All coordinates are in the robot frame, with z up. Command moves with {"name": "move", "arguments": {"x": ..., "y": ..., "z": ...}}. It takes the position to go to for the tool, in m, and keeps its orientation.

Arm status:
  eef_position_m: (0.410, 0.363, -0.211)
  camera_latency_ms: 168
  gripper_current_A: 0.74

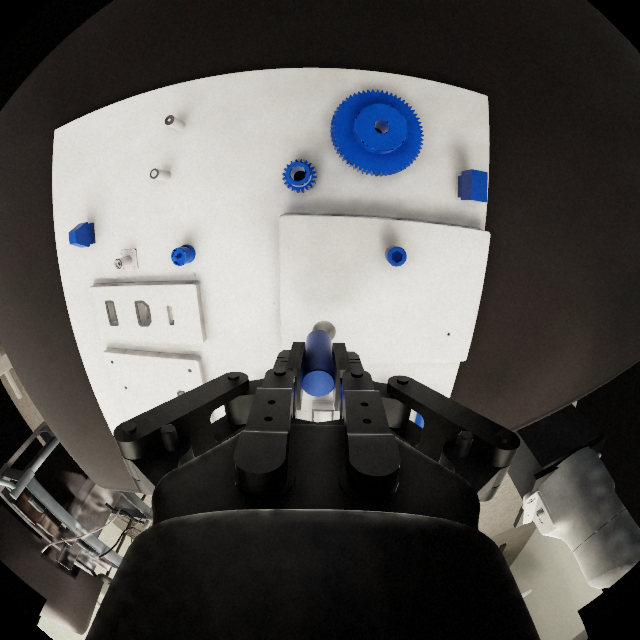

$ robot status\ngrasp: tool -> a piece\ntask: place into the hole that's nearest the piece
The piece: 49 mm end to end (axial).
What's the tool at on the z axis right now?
-0.211 m
